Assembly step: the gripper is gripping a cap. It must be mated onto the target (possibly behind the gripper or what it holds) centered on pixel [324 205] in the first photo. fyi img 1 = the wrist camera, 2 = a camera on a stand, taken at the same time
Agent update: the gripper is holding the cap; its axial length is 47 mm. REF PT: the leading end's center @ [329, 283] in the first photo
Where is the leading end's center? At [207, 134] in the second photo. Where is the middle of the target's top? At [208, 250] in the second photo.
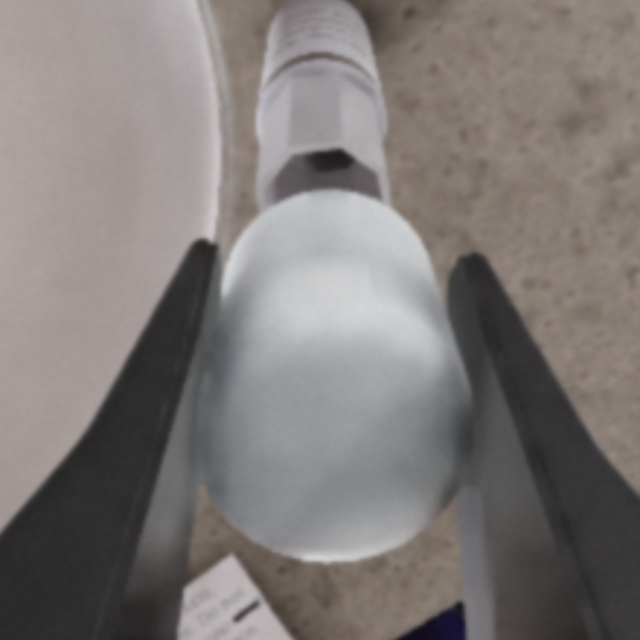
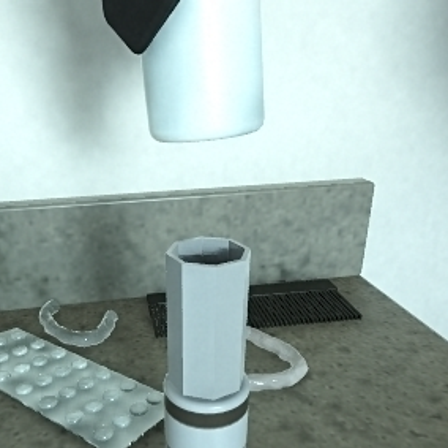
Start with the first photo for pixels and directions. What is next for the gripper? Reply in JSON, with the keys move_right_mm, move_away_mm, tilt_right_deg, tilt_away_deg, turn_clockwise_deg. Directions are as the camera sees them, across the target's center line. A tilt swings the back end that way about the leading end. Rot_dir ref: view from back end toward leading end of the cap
{"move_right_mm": -0.2, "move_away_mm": 0.9, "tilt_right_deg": 0, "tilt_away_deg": 6, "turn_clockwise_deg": 0}
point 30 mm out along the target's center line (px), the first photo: [327, 282]
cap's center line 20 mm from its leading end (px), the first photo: [331, 340]
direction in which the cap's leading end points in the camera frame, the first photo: [-0.10, -0.25, 0.96]
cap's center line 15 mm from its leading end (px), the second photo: [202, 72]
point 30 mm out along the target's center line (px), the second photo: [209, 143]
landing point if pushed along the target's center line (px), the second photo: [205, 250]
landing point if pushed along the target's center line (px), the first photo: [325, 200]
